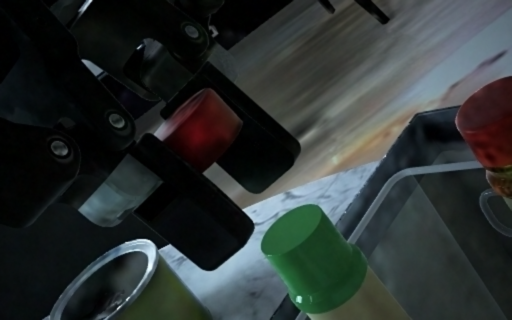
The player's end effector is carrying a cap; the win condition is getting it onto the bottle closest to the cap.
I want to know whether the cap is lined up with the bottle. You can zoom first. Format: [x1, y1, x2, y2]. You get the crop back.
[100, 10, 410, 320]
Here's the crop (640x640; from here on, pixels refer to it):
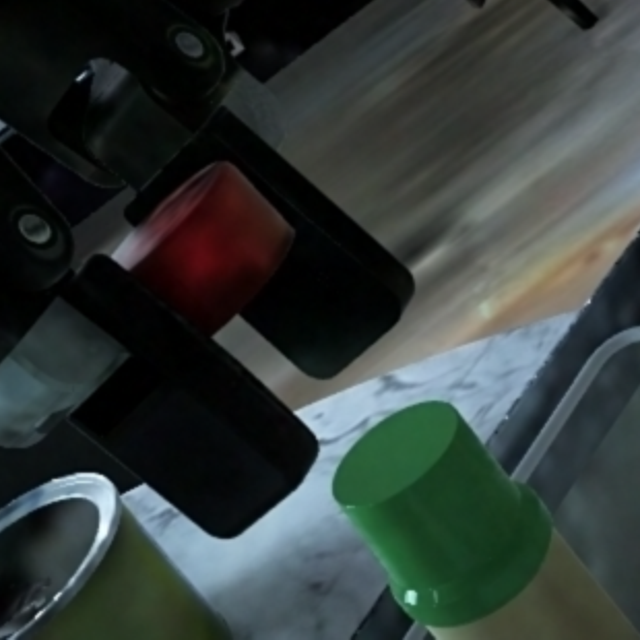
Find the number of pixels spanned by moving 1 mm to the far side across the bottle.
3.3
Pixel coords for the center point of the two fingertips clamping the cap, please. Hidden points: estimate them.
x=325, y=411
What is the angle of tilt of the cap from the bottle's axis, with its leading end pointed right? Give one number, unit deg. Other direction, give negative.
7
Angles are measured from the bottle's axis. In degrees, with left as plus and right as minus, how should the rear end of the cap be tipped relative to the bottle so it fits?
-7°
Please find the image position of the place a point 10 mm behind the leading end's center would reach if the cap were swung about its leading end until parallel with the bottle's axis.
x=181, y=237
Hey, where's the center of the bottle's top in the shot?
x=393, y=452
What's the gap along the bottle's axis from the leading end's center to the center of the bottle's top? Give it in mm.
37.7 mm
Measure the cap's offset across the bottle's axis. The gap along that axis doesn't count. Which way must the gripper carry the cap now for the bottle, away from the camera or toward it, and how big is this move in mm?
Away from the camera, 9.5 mm.
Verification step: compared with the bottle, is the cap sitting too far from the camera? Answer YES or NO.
NO
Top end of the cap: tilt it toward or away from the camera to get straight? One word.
toward
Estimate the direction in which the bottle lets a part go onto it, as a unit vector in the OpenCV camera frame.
[0.55, 0.74, 0.39]
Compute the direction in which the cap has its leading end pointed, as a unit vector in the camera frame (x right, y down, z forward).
[0.68, 0.69, 0.25]
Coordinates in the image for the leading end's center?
x=226, y=295
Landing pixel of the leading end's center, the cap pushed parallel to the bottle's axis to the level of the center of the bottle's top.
x=383, y=500
